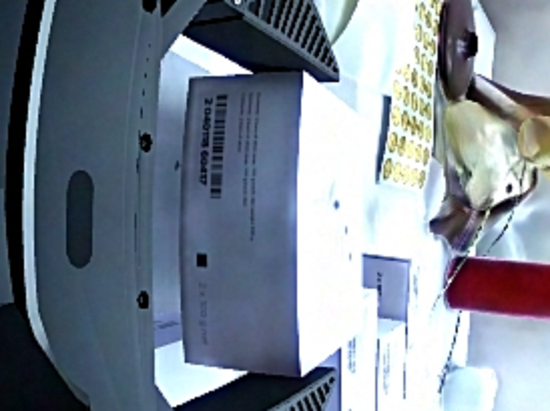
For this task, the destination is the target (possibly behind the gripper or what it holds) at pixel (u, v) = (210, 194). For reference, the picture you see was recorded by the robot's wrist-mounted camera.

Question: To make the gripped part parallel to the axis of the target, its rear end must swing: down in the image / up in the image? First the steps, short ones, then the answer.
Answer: Leading end at [234, 221]
30 mm back along its center line: [297, 223]
If it were straight, that would be at [291, 229]
The difference has a component of 6.7 px up in the image
At about 2.48 px/mm, that's 6.7 / 2.48 = 2.7 mm
Its rear end leans asin(2.7 / 30) = 5° that way, so its leading end points down in the image
Final answer: down
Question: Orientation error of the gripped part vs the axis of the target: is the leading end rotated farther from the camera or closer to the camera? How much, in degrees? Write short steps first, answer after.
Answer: Leading end at [234, 221]
30 mm back along its center line: [297, 223]
If it were straight, that would be at [291, 229]
The difference has a component of 7.4 px farther from the camera
At about 1.3 px/mm, that's 7.4 / 1.3 = 5.7 mm
Its rear end leans asin(5.7 / 30) = 11° that way, so its leading end points closer to the camera
Final answer: 11° closer
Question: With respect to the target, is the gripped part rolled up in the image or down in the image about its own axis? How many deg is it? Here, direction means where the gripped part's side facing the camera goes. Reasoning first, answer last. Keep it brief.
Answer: Across its leading end, its midline runs from [236, 340] to [240, 102]
Matched to the target, that would run from [233, 341] to [243, 104]
So it's rolled about 4° down in the image
Final answer: 4° down
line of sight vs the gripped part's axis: 62°
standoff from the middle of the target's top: 14.5 mm
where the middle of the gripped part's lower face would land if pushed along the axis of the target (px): [209, 217]
